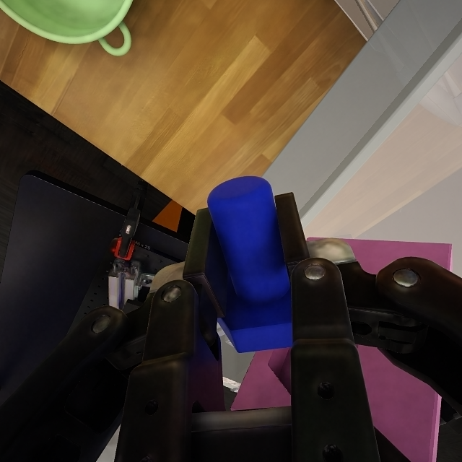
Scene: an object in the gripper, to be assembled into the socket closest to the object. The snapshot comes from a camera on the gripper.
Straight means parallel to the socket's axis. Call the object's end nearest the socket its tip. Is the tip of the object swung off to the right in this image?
No.
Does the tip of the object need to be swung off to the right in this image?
Yes.
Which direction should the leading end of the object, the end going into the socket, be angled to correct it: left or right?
right
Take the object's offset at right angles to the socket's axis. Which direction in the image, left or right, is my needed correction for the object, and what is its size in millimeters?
Right, 5.9 mm
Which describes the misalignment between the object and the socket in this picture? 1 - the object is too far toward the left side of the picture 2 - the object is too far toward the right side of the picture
1
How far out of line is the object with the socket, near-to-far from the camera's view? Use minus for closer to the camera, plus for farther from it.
-5.1 mm
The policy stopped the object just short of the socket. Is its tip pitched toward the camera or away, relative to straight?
Its tip is pitched toward the camera.
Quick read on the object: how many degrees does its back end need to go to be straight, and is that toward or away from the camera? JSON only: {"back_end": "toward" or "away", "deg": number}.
{"back_end": "toward", "deg": 4.1}
